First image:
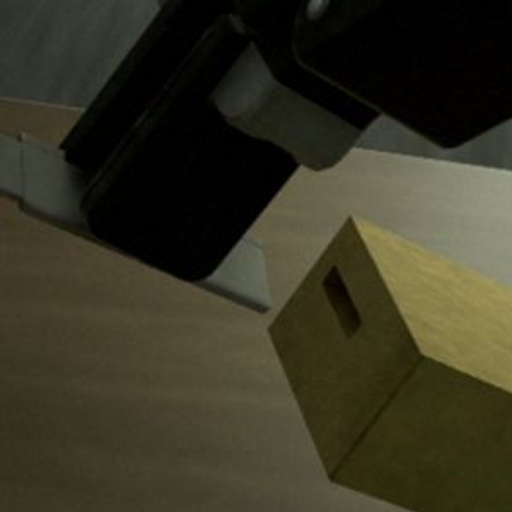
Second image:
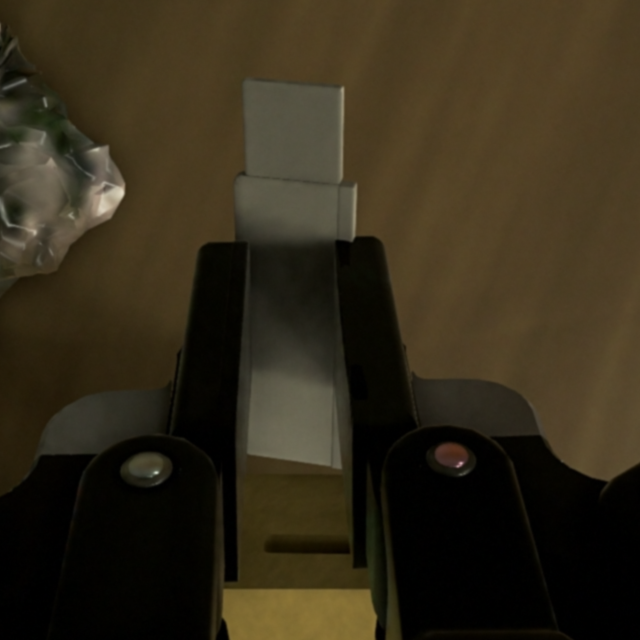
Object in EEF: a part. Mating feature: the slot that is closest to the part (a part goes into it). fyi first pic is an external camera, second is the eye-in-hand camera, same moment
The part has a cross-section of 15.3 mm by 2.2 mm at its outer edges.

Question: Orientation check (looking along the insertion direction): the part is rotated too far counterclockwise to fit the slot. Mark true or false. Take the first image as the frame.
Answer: False
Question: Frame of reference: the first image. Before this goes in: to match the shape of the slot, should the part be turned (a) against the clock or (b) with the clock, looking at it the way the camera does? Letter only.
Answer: a
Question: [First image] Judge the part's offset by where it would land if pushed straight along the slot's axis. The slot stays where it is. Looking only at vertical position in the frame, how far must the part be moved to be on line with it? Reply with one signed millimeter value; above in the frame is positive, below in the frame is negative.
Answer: +1 mm
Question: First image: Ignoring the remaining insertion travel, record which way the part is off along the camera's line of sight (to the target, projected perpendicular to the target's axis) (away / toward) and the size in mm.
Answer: Toward, 4 mm
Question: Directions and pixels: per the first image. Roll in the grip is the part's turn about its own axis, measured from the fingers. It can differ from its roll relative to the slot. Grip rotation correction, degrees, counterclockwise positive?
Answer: +15°
